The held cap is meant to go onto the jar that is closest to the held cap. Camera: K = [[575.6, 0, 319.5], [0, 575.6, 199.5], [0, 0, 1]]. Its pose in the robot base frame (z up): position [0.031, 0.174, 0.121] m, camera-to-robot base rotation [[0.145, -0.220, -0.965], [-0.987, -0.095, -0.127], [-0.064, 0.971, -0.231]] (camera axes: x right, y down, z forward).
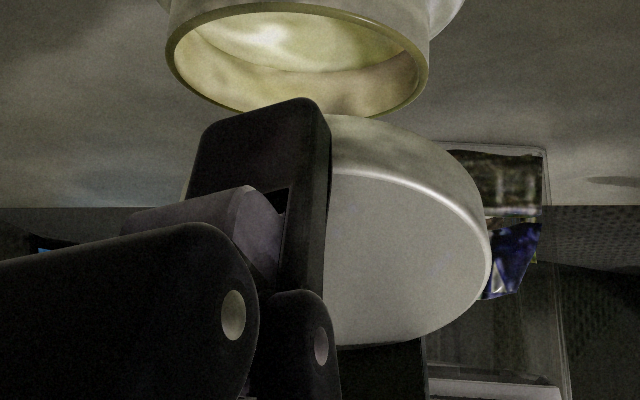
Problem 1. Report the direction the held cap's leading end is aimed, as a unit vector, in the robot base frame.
[-0.46, -0.05, -0.89]
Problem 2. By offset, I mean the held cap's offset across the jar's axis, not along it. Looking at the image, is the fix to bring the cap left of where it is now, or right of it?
The fix is to bring it left.
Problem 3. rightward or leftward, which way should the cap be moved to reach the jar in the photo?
leftward
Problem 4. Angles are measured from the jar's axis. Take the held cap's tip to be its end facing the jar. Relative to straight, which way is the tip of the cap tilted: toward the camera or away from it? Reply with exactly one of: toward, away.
away
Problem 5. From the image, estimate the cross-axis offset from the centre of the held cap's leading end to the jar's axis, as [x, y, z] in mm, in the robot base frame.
[-1.6, 9.5, 0.0]
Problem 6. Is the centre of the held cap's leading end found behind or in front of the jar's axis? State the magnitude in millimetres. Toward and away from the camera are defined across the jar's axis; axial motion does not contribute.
In front, 0.6 mm
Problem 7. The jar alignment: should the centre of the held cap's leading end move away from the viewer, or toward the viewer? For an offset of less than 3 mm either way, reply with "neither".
neither
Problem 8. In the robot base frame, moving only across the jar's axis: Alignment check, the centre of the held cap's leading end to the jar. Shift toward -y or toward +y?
+y
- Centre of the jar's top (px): (297, 79)
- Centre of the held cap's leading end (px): (330, 228)
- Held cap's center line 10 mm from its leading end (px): (328, 266)
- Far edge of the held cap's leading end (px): (320, 304)
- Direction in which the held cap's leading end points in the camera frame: [0.04, -0.75, 0.66]
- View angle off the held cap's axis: 51.7°
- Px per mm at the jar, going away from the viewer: 1.9
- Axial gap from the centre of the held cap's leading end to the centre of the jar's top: 34.2 mm
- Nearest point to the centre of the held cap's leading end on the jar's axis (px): (285, 225)
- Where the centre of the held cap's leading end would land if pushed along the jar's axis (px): (339, 81)
